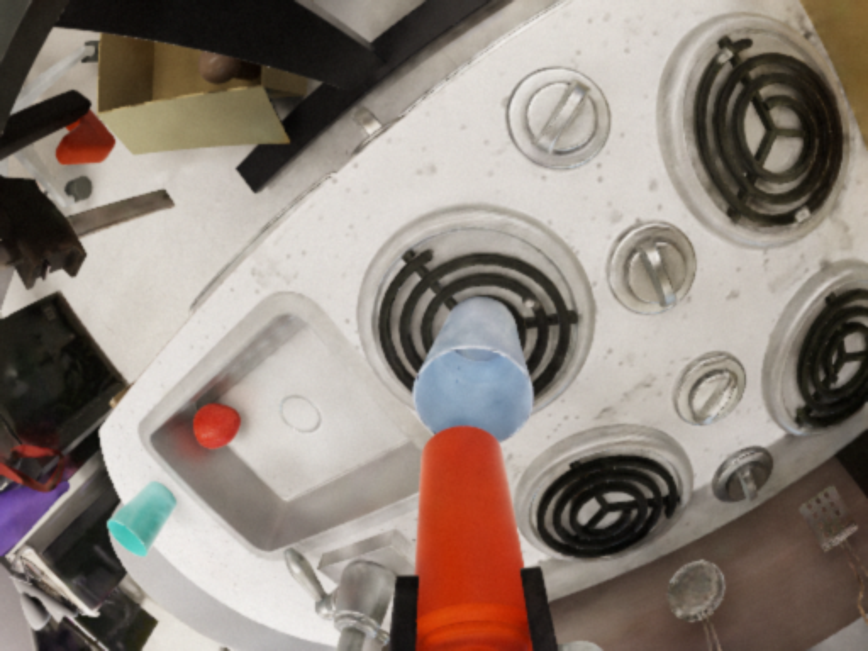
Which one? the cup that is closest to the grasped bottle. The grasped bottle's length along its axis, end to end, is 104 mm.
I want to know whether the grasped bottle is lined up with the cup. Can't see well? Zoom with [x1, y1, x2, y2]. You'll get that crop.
[280, 131, 800, 651]
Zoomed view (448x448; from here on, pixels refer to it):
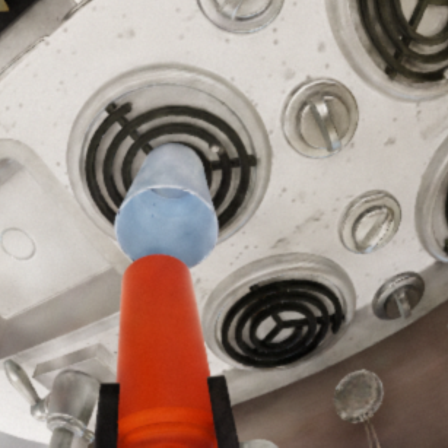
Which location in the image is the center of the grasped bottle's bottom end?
(156, 280)
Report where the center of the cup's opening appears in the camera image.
(166, 232)
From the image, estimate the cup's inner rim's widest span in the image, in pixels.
99 px
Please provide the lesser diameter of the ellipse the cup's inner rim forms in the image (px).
83 px
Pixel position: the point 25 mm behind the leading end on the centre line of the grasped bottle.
(159, 317)
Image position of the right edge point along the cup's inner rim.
(216, 237)
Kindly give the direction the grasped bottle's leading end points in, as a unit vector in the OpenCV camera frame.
[0.01, -0.38, 0.93]
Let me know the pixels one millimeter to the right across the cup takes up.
2.2
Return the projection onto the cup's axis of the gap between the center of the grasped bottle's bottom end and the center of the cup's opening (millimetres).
8 mm
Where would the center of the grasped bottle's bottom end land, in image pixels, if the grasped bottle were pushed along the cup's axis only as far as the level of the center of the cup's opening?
(158, 270)
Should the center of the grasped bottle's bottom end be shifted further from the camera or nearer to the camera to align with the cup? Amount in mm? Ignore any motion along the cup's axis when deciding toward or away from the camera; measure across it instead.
Nearer, 23 mm
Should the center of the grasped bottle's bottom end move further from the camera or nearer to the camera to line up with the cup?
Nearer
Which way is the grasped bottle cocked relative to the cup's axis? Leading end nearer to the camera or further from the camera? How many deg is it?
Further, 1°
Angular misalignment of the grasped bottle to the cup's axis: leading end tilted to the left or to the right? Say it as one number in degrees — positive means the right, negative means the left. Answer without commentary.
-7
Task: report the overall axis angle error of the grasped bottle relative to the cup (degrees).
7°
